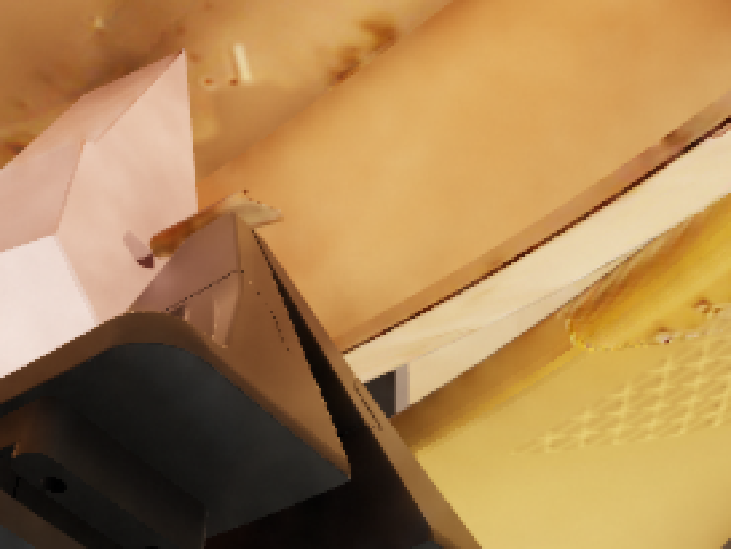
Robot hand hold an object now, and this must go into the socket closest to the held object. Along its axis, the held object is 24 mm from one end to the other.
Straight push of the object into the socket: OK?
No. Tilt the object's tail end 12 degrees to the near side, pivoting on its leading end. Move the object 2.7 mm to the near side. Then push it straight in.
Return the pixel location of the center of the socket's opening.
[139, 252]
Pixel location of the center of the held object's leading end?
[152, 247]
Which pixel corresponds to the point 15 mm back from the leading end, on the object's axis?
[229, 221]
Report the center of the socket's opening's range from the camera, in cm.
17.1 cm
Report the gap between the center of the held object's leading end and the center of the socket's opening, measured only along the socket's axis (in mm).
1.1
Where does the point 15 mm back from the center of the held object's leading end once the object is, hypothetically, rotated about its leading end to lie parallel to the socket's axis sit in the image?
[223, 223]
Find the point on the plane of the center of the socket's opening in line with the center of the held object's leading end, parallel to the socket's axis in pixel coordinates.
[146, 249]
